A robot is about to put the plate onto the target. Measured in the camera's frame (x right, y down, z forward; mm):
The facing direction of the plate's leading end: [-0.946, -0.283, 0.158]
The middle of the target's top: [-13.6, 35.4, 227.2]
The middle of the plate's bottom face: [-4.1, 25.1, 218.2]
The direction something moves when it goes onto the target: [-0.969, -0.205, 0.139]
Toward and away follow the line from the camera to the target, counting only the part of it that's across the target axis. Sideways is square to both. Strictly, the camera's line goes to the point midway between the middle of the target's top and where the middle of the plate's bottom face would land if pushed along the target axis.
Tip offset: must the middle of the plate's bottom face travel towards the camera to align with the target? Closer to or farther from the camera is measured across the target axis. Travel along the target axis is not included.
no
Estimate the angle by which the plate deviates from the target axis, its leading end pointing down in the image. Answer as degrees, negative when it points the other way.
-4.8
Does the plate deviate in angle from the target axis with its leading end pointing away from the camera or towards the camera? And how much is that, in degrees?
away, 0.5°
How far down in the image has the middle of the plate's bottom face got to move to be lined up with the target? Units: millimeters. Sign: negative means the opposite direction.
11
